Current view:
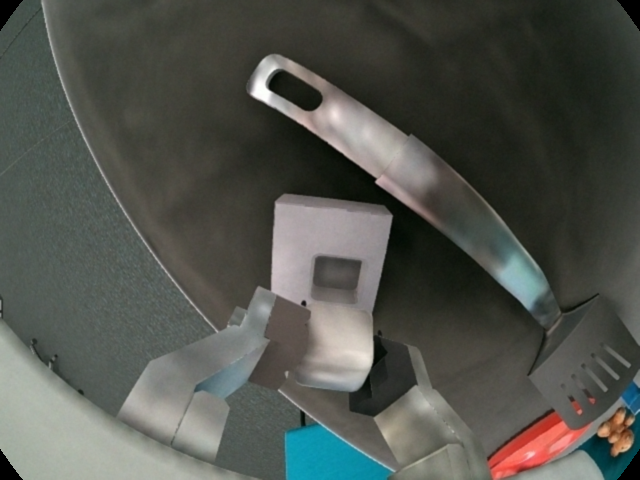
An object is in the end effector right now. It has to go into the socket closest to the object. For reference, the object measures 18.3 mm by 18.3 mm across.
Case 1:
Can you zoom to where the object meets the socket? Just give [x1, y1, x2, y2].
[250, 200, 450, 400]
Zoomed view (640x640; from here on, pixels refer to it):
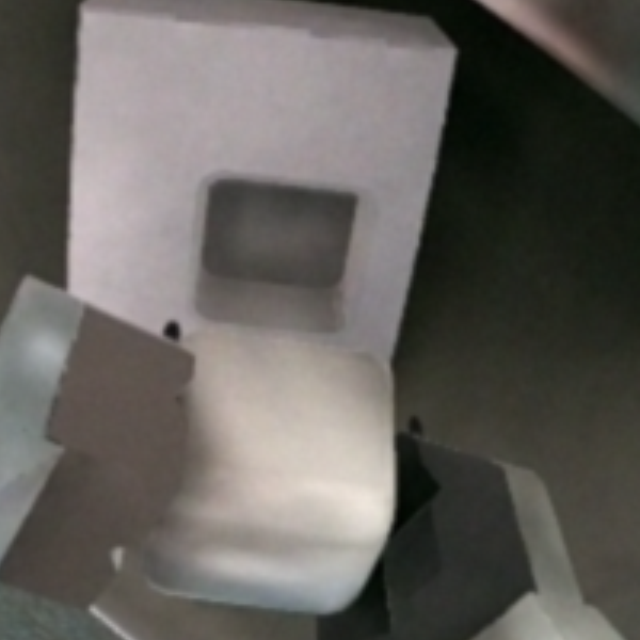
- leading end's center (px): [274, 390]
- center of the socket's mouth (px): [279, 259]
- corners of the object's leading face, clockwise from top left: [179, 313], [393, 341], [355, 453], [172, 429]
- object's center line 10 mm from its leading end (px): [264, 484]
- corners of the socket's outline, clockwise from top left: [206, 175], [374, 194], [346, 336], [191, 318]
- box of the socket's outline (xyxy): [191, 175, 374, 336]
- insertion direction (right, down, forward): [0.06, -0.33, 0.94]
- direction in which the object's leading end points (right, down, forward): [0.12, -0.55, 0.82]
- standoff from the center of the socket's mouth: 25 mm
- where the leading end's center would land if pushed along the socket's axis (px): [276, 257]

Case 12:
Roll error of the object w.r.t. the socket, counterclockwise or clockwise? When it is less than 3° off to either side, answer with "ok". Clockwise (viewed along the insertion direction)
ok

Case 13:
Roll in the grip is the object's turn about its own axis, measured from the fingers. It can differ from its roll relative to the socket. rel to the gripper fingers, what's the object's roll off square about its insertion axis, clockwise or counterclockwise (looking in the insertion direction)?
counterclockwise

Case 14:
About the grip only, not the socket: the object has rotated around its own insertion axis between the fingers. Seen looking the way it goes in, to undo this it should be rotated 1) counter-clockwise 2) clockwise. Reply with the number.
2

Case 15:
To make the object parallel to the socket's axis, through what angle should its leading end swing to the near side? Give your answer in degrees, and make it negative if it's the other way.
-15

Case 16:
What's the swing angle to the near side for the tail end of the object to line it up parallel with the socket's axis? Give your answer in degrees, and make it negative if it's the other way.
15

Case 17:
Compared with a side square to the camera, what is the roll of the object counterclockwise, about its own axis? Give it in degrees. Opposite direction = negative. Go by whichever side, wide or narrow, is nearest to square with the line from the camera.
-3

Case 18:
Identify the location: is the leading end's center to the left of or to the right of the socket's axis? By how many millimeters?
0 mm

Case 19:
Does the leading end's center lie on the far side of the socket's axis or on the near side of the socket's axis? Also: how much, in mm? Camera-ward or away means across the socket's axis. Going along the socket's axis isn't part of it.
0 mm

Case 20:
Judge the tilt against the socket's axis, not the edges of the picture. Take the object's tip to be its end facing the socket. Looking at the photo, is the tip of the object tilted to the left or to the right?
To the right.

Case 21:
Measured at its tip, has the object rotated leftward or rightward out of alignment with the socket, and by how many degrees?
Rightward, 4°
